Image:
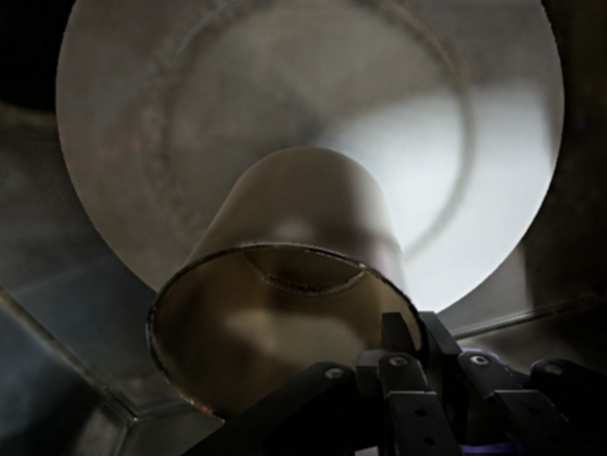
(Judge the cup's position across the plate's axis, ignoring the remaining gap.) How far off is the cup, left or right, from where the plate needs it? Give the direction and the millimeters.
2.0 mm right
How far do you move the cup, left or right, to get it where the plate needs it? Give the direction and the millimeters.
2.0 mm left
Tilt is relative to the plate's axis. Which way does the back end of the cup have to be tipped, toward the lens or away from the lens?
Toward the lens
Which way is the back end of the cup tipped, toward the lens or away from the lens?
Away from the lens
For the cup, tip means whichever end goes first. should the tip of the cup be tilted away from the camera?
yes
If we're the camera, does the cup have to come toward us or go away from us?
toward us
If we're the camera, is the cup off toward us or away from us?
away from us
